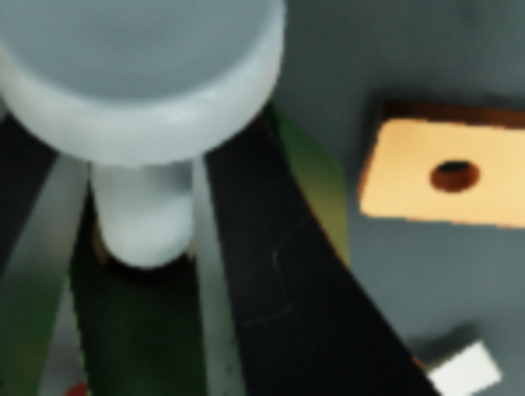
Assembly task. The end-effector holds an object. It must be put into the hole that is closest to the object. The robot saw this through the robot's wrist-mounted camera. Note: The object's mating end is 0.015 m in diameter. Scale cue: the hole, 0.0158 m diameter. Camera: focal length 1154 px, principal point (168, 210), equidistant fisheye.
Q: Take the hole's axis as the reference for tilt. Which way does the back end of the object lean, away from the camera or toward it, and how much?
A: Away from the camera, 7 degrees.
